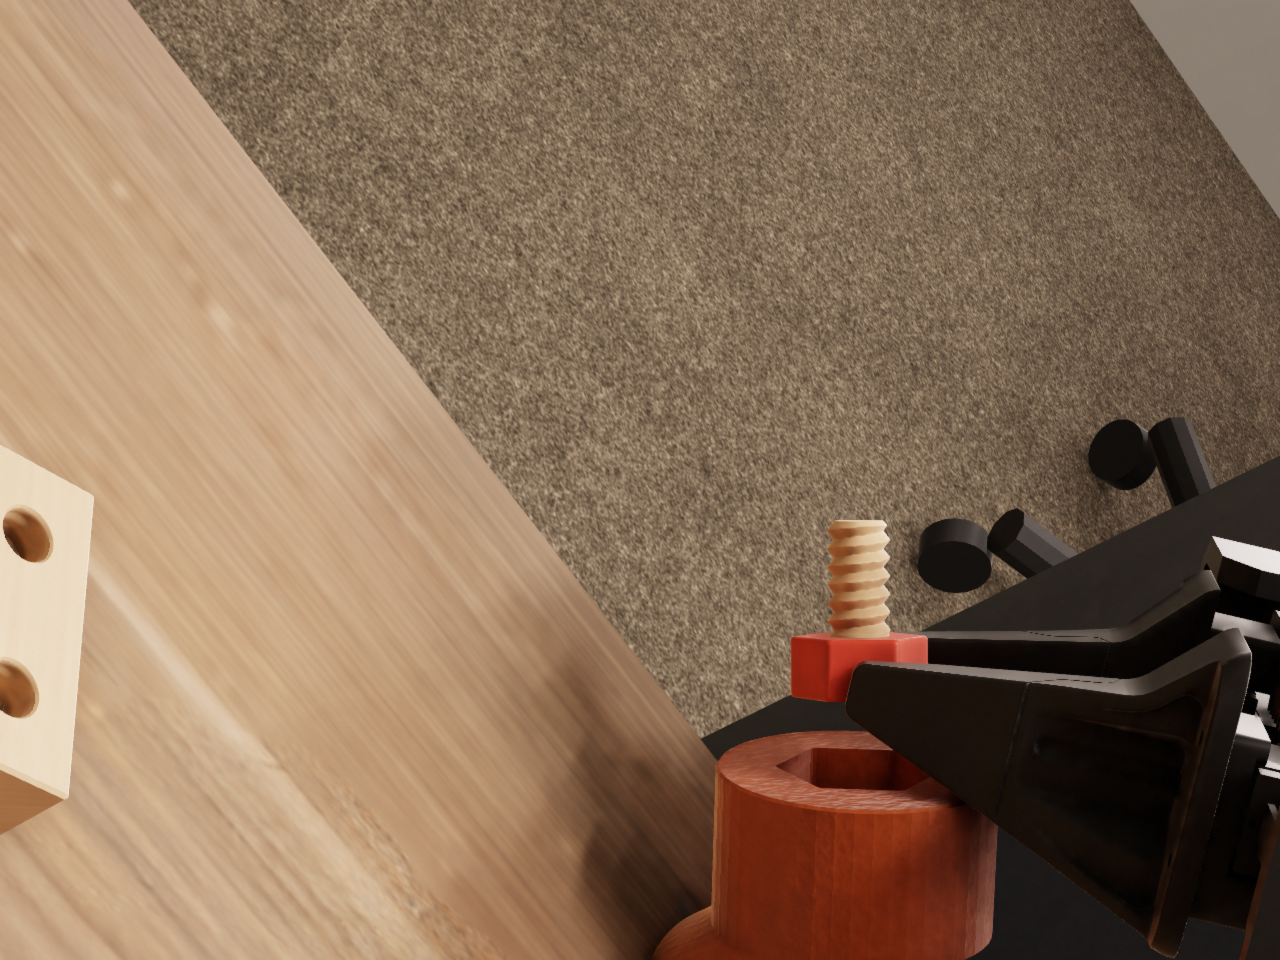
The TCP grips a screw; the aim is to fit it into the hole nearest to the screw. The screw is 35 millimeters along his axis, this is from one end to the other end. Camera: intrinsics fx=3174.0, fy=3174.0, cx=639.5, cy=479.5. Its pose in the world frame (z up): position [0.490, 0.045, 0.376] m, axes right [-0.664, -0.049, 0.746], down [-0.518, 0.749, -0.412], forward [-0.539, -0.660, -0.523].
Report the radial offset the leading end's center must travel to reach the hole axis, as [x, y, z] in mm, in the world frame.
[0.0, 0.2, 0.2]

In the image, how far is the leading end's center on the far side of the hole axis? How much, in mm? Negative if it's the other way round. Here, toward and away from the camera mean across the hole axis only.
0.2

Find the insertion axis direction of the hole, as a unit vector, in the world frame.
[-0.60, 0.61, -0.53]

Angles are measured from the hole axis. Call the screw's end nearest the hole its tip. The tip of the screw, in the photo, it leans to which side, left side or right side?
right

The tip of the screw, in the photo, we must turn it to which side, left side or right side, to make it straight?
left

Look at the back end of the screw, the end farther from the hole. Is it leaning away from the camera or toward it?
Away

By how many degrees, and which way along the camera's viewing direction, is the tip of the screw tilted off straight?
10° toward the camera
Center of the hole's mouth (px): [857, 768]
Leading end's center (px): [859, 697]
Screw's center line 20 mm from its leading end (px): [858, 596]
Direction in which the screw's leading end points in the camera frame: [0.01, 1.00, 0.02]
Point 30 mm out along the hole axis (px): [863, 623]
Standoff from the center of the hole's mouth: 14.8 mm
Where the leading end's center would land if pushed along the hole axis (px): [856, 768]
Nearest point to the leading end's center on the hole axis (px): [860, 697]
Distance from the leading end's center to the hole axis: 0.3 mm
